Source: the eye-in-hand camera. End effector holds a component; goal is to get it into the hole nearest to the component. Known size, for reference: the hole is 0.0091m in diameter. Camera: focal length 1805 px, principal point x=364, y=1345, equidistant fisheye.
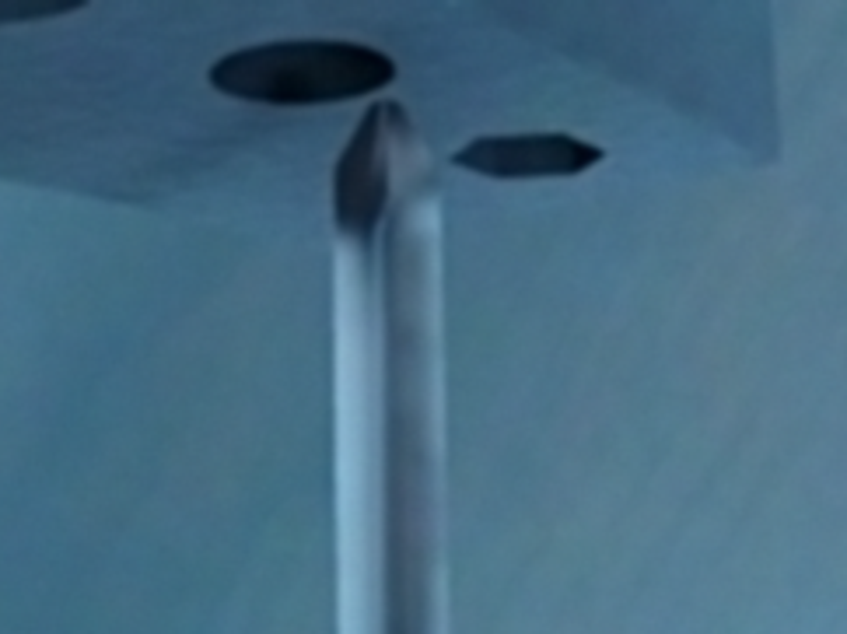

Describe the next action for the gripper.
Tilt the component's back end 5° to the far side, pivoting on its leading end. Shift the component 0.4 cm left and 0.3 cm to the far side. Then push it straight in.
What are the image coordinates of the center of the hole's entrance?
x=302, y=73
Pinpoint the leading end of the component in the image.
x=385, y=101
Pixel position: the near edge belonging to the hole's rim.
x=299, y=39
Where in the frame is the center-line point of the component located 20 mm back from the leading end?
x=391, y=489
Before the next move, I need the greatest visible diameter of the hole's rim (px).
189 px
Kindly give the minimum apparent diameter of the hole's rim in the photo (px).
64 px
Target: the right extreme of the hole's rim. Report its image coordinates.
x=396, y=70
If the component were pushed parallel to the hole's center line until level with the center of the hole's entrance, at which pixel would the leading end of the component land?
x=383, y=46
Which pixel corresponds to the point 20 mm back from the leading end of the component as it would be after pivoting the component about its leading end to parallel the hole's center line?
x=398, y=496
